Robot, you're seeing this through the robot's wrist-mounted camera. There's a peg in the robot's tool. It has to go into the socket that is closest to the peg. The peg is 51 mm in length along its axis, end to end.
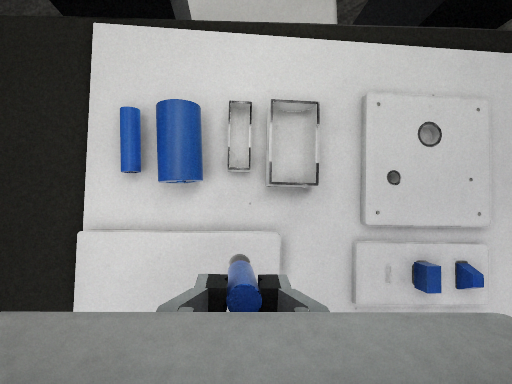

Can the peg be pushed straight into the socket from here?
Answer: Not yet. Shift the peg 1 mm right and 4 mm toward the bottom of the picture. Then push it straight in.
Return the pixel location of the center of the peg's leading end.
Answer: (240, 272)
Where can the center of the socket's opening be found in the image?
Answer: (239, 265)
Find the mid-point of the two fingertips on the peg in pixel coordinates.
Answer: (242, 285)
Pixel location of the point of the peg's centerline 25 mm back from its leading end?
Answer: (241, 284)
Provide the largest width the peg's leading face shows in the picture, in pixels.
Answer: 26
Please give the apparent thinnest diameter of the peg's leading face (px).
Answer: 25
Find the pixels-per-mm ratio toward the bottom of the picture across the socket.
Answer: 1.3
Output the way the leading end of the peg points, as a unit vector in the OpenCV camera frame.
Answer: [-0.09, 0.03, 1.00]
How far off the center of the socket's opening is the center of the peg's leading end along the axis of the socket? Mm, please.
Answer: Can't tell exactly from nearly end-on: about 34 to 58 mm. A side view would help.
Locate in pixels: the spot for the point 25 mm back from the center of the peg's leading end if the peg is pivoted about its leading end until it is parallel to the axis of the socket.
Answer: (242, 284)
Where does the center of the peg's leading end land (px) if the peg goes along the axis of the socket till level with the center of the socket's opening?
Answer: (238, 259)
